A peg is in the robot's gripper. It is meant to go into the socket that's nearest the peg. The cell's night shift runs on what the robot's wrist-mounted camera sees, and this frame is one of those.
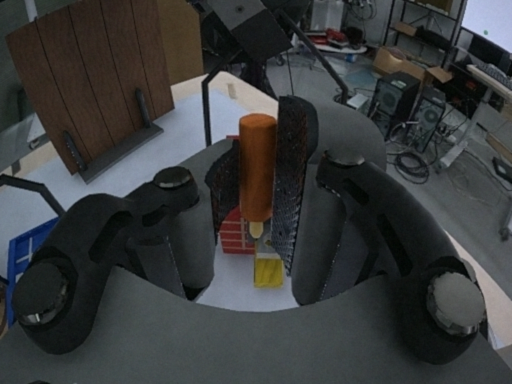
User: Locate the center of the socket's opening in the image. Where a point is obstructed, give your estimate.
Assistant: (270, 240)
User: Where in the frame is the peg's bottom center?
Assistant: (256, 235)
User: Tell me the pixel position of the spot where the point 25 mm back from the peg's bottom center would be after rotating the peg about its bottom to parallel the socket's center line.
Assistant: (256, 204)
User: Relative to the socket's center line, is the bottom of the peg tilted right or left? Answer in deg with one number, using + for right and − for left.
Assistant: 1
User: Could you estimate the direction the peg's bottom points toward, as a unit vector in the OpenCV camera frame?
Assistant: [-0.01, 0.78, 0.62]
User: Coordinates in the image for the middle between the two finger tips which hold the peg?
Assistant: (257, 152)
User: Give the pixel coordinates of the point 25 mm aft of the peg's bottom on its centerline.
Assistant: (256, 196)
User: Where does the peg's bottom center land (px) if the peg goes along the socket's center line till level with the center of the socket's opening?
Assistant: (255, 259)
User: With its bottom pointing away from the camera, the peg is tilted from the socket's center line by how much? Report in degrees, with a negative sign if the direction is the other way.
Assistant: -11
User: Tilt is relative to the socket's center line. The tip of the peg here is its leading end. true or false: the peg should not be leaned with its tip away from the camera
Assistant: false
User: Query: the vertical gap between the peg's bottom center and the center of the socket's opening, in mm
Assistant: 28
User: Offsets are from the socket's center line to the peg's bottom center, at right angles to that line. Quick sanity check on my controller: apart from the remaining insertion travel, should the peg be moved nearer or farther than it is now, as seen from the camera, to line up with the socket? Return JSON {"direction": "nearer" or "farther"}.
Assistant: {"direction": "farther"}
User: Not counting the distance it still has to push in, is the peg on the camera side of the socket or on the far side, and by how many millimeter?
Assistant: On the camera side, 14 mm.
